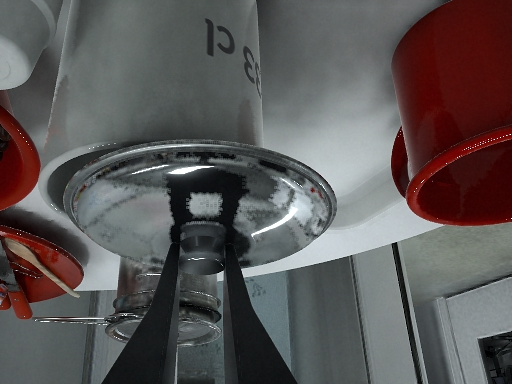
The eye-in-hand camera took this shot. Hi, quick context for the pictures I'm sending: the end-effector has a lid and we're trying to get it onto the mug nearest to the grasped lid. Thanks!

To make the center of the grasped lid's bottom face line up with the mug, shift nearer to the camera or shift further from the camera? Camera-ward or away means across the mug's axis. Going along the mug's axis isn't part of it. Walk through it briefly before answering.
Leading end at (203, 213), mug at (157, 202)
Gap along the axis ≈ 6.1 mm
Pushed straight on, it lands at (203, 197)
Its miss has a component of 5.9 px nearer to the camera
Scale that way ≈ 1.21 px/mm
Offset = 5.9 / 1.21 = 4.9 mm
=> further
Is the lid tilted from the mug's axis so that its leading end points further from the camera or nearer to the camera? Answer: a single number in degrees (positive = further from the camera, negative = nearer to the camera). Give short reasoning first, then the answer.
Leading end at (203, 213)
20 mm back along its center line: (201, 266)
If it were straight, that would be at (203, 266)
The difference has a component of 0.4 px nearer to the camera
At about 0.98 px/mm, that's 0.4 / 0.98 = 0.4 mm
Its back end leans asin(0.4 / 20) = 1° that way, so its leading end points further from the camera
=> 1
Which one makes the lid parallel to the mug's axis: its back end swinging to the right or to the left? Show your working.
Leading end at (203, 213)
20 mm back along its center line: (201, 266)
If it were straight, that would be at (203, 266)
The difference has a component of 2.0 px to the left
At about 2.96 px/mm, that's 2.0 / 2.96 = 0.7 mm
Its back end leans asin(0.7 / 20) = 2° that way, so its leading end points to the right
=> right
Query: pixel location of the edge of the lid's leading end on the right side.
(331, 218)
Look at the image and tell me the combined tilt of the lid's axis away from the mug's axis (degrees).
2°
